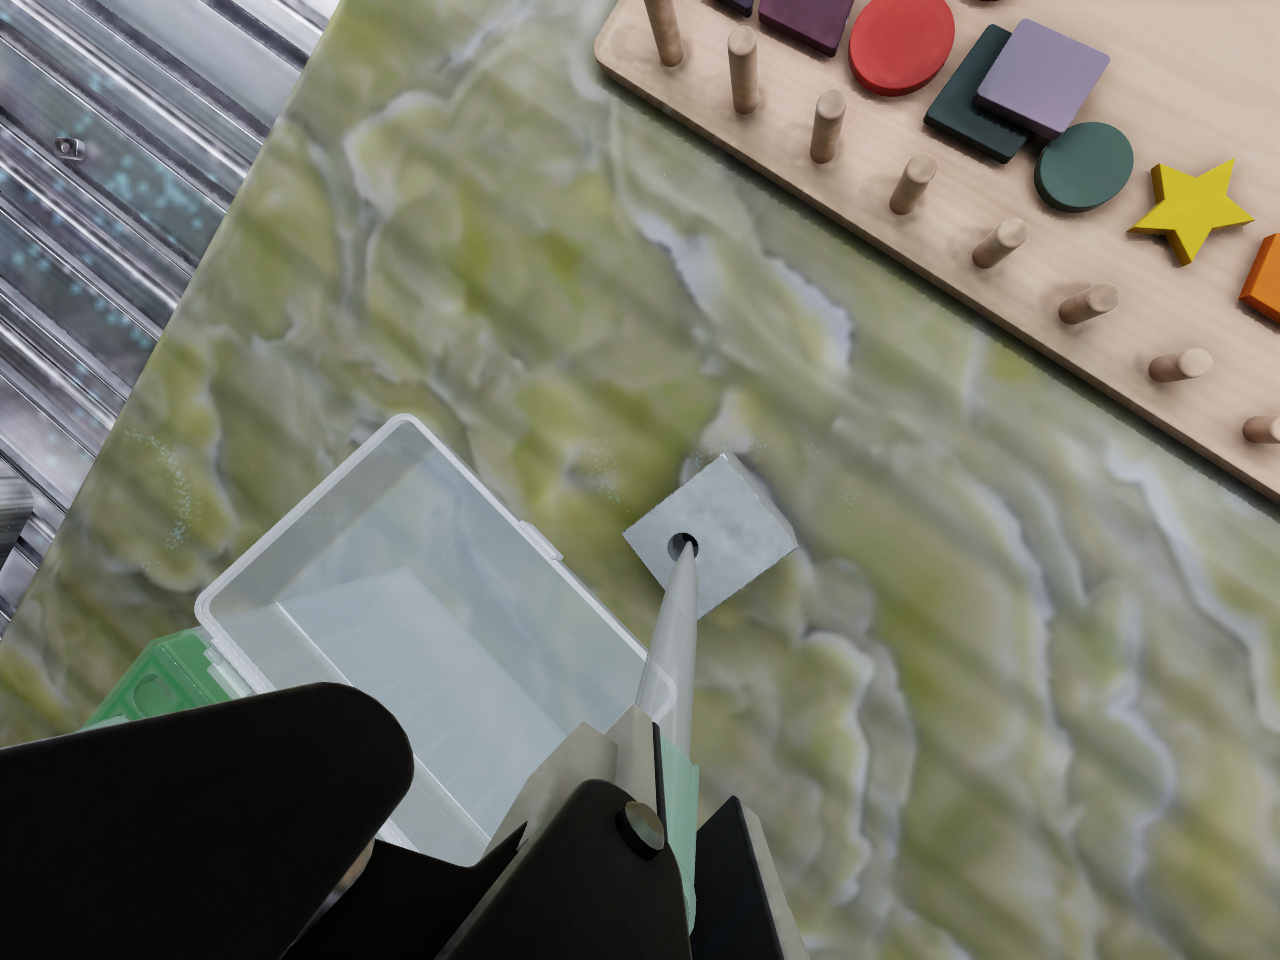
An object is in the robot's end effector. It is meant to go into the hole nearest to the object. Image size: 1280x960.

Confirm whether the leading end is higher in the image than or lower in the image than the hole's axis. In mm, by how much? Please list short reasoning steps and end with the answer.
Leading end at (689, 543), hole at (682, 548)
Gap along the axis ≈ 5.4 mm
Pushed straight in, it lands at (691, 541)
Its miss has a component of 7.1 px up in the image
Scale that way ≈ 2.7 px/mm
Offset = 7.1 / 2.7 = 2.6 mm
Final answer: higher, 2.6 mm
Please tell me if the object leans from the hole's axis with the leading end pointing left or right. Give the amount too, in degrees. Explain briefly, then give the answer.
Leading end at (689, 543)
50 mm back along its center line: (681, 595)
If it were straight, that would be at (666, 572)
The difference has a component of 14.4 px right
At about 3.56 px/mm, that's 14.4 / 3.56 = 4.0 mm
Its back end leans asin(4.0 / 50) = 5° that way, so its leading end points left
Final answer: left, 5°
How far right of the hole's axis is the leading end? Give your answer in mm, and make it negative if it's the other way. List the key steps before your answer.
Leading end at (689, 543), hole at (682, 548)
Gap along the axis ≈ 5.4 mm
Pushed straight in, it lands at (691, 541)
Its miss has a component of 8.2 px right
Scale that way ≈ 2.71 px/mm
Offset = 8.2 / 2.71 = 3.0 mm
Final answer: 3.0
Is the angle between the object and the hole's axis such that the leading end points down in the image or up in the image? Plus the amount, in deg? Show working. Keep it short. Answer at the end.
Leading end at (689, 543)
50 mm back along its center line: (681, 595)
If it were straight, that would be at (666, 572)
The difference has a component of 22.9 px down in the image
At about 3.55 px/mm, that's 22.9 / 3.55 = 6.5 mm
Its back end leans asin(6.5 / 50) = 7° that way, so its leading end points up in the image
Final answer: up, 7°
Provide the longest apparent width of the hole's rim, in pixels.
32 px
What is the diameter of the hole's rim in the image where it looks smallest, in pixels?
31 px
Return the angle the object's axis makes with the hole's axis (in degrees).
9°
